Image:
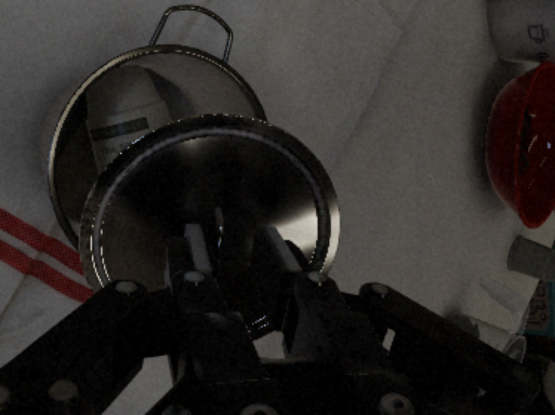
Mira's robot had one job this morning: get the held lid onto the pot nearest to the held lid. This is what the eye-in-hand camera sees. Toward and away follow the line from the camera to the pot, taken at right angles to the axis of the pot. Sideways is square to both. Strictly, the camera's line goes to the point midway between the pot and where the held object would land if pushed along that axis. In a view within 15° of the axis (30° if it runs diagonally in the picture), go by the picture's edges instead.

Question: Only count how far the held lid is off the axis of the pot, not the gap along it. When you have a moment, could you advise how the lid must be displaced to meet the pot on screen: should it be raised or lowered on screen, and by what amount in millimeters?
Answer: Raised, 18.2 mm
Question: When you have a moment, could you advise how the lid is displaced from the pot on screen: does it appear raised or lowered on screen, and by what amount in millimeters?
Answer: Lowered, 18.2 mm
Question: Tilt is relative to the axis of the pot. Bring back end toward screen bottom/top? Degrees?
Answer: Toward screen top, 17.3°
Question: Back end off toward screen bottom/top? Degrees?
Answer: Toward screen bottom, 17.3°
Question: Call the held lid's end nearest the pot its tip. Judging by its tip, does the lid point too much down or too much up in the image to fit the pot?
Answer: up
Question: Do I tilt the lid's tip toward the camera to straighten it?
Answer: Yes.
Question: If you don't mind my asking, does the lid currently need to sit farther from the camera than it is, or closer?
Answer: closer
